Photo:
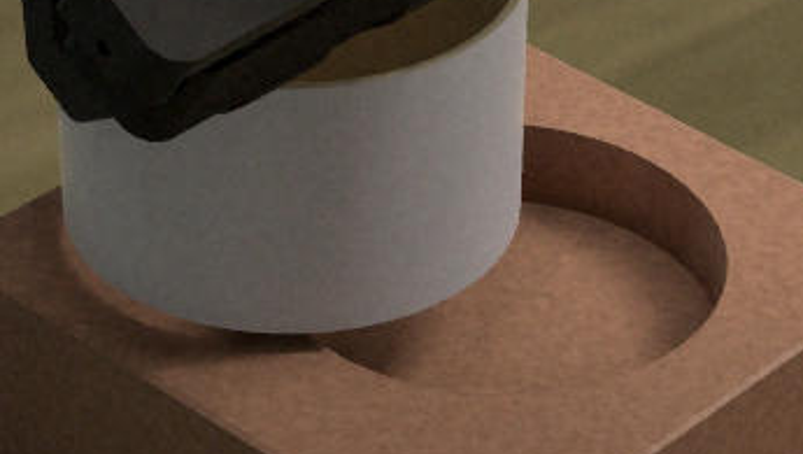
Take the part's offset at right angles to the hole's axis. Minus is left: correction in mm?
35.5 mm

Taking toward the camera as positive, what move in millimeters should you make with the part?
10.1 mm

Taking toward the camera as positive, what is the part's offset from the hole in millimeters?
-10.1 mm

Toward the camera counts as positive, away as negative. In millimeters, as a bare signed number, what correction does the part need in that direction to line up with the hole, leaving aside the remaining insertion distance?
10.1
